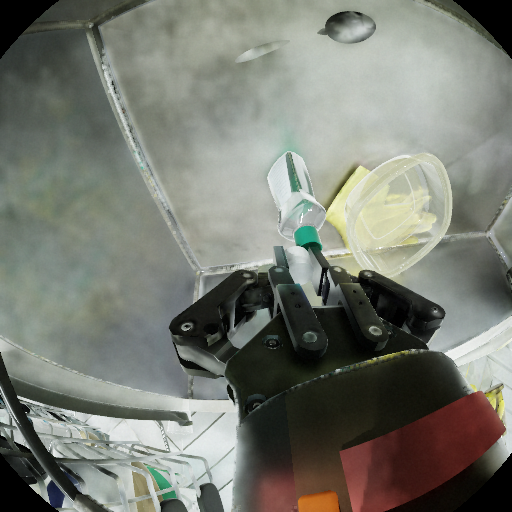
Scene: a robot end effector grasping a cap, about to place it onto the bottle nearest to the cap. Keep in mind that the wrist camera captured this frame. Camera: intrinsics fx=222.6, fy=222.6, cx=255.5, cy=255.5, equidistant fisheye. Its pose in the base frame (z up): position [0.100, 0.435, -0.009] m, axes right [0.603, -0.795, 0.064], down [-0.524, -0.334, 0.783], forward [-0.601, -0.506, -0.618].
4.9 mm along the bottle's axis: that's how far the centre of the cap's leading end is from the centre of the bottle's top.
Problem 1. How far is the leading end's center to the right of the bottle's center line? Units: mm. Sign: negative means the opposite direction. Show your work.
Leading end at [294, 258], bottle at [310, 249]
Gap along the axis ≈ 4.9 mm
Pushed straight on, it lands at [293, 253]
Its miss has a component of 16.9 px to the left
Scale that way ≈ 1.28 px/mm
Offset = 16.9 / 1.28 = 13.2 mm
Answer: -13.2

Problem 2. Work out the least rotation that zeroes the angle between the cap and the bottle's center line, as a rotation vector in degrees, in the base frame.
[9, -9, 0]

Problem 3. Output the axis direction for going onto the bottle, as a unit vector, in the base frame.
[0.00, 0.00, -1.00]

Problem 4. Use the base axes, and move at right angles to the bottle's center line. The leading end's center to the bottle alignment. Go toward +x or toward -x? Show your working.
Move to the right ≈ 13.2 mm, along [0.82, -0.57, 0.00]
Move further from the camera ≈ 0.8 mm, along [-0.57, -0.82, 0.00]
x: 13.2 × 0.82 + 0.8 × -0.57 = 10.4 mm
Answer: +x

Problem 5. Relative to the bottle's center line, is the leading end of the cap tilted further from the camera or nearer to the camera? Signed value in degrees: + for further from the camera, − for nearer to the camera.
13

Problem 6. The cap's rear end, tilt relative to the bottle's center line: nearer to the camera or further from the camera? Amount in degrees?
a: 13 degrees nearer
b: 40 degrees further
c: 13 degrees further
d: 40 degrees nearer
a

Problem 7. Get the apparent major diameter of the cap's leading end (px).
30

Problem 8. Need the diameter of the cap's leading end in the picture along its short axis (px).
23

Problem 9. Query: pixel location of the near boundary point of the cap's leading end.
[291, 246]

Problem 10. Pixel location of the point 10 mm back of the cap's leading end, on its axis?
[296, 266]

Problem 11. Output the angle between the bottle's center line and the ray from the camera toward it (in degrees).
53

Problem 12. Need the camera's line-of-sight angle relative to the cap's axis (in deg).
41

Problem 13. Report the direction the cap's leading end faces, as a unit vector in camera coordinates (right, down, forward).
[-0.03, -0.63, 0.78]

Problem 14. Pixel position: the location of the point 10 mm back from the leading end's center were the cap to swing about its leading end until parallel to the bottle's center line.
[296, 268]
